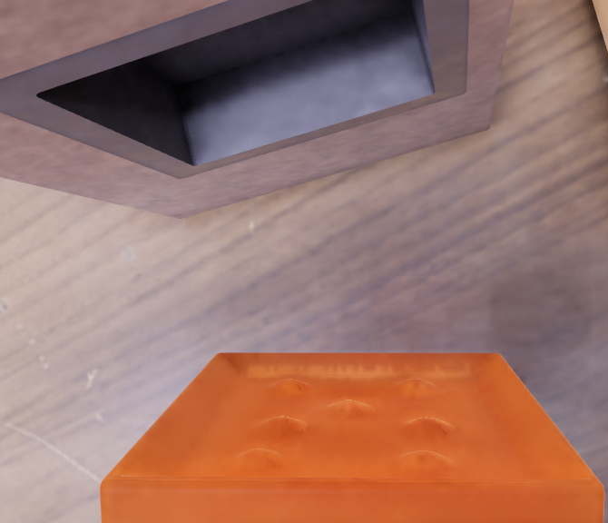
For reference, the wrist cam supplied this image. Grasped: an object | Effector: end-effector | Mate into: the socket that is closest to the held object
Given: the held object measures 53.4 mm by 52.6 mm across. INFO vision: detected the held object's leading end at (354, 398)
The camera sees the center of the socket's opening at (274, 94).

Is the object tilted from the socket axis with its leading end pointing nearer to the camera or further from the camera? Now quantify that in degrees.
Nearer, 12 deg
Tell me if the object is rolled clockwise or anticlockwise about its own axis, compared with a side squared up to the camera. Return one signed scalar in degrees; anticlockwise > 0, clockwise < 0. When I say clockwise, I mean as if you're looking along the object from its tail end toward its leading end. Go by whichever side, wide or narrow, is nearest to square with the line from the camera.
1
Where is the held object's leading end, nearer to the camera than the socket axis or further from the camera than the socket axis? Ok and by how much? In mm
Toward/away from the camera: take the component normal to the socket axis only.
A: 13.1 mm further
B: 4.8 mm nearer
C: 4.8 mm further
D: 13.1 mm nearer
D
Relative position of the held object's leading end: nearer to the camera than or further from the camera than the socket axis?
Nearer
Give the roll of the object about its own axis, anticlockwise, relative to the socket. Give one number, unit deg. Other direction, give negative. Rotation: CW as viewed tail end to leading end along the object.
-7
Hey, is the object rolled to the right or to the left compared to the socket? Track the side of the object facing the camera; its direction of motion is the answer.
Right
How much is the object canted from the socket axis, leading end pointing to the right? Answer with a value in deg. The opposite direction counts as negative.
13
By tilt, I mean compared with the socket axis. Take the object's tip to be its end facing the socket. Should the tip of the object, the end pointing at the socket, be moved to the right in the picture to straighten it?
No
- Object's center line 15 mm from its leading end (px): (354, 496)
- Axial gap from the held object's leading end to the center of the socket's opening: 51.7 mm
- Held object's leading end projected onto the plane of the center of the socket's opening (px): (271, 62)
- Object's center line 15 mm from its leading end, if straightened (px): (379, 501)
